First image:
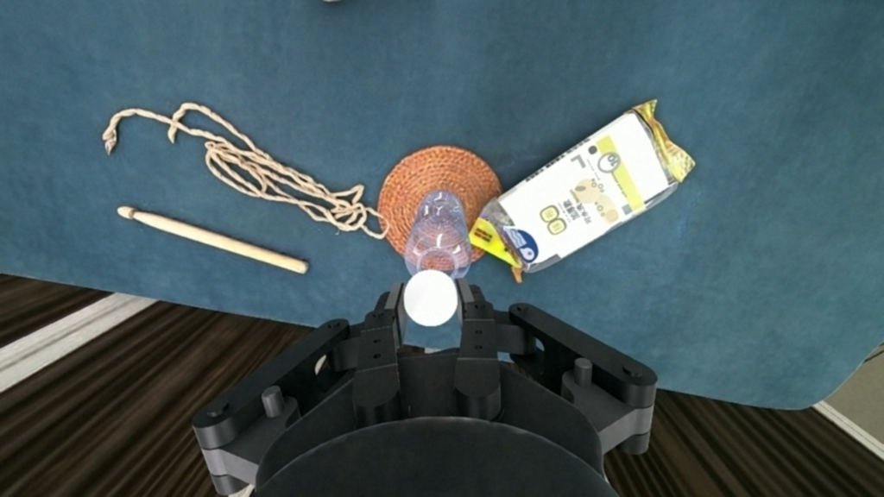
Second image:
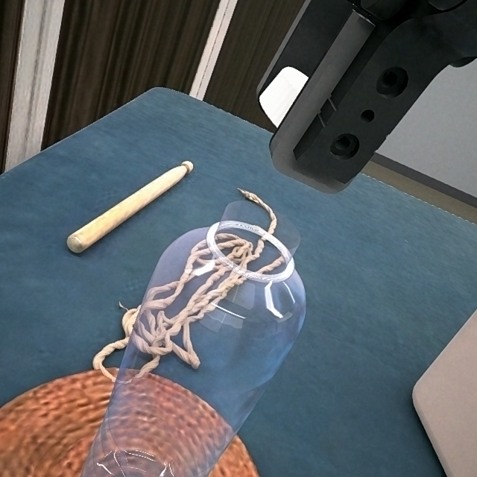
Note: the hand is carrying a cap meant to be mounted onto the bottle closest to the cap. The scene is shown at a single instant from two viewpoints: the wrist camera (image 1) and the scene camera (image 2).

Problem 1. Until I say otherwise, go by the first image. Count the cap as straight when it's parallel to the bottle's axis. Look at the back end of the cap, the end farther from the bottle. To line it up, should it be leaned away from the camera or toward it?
Away
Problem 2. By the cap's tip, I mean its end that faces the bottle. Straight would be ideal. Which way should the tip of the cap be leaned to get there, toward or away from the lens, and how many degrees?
Toward the lens, 16.2°
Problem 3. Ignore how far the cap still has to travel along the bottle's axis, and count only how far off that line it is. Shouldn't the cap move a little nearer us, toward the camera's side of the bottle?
Yes
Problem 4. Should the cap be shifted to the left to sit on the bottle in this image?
No
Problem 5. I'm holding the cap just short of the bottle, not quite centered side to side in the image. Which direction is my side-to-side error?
Leftward.
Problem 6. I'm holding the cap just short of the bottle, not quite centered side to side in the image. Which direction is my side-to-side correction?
Rightward.
